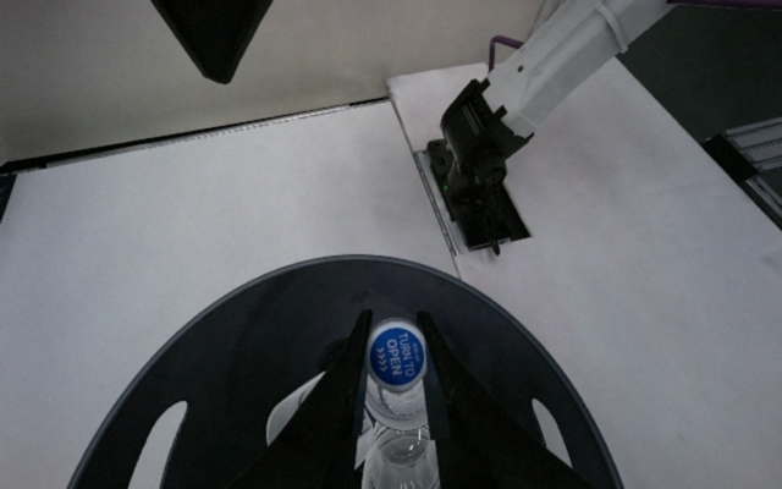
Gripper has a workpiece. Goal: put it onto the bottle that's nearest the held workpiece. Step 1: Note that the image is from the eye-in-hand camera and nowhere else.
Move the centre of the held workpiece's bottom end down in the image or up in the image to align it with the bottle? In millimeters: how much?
Down, 19 mm

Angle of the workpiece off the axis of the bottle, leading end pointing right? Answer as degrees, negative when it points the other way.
-1

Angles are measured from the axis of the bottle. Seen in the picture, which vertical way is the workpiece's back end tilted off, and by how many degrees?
Down, 10°
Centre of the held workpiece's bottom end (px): (395, 348)
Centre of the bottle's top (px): (407, 389)
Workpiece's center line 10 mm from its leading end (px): (396, 352)
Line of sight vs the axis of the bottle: 9°
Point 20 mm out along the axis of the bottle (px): (410, 396)

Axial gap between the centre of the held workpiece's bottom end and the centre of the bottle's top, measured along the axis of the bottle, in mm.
Can't tell exactly from nearly end-on: about 0 to 11 mm. A side view would help.
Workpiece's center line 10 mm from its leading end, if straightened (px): (396, 348)
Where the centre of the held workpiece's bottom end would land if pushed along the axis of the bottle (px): (395, 348)
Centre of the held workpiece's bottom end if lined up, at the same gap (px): (408, 391)
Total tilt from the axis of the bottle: 10°
